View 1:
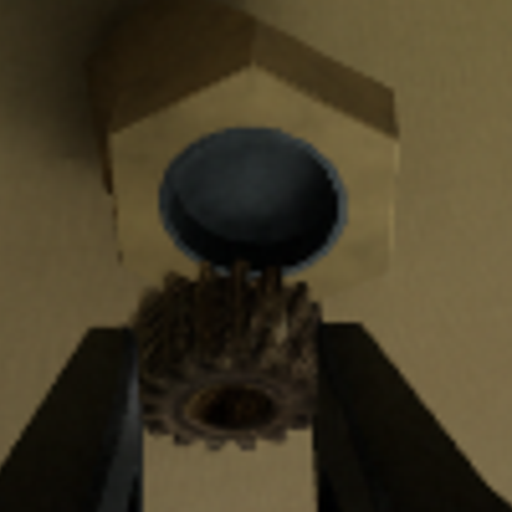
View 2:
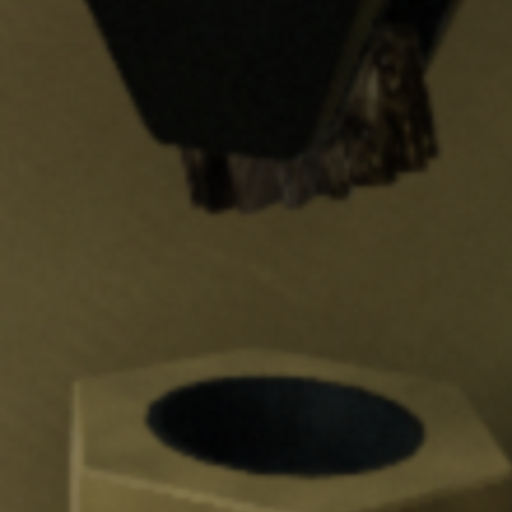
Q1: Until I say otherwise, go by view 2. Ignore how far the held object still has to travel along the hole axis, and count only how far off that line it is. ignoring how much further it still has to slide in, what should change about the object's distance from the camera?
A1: make it closer

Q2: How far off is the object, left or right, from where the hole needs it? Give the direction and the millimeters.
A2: 1.1 mm right

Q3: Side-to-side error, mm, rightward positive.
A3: 1.1 mm

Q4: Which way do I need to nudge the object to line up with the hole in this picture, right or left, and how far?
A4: Left, 1.1 mm

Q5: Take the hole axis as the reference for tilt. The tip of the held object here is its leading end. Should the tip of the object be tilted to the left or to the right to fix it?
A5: The tip should be tilted to the left.

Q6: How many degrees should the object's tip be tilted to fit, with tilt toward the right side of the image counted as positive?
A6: -15°
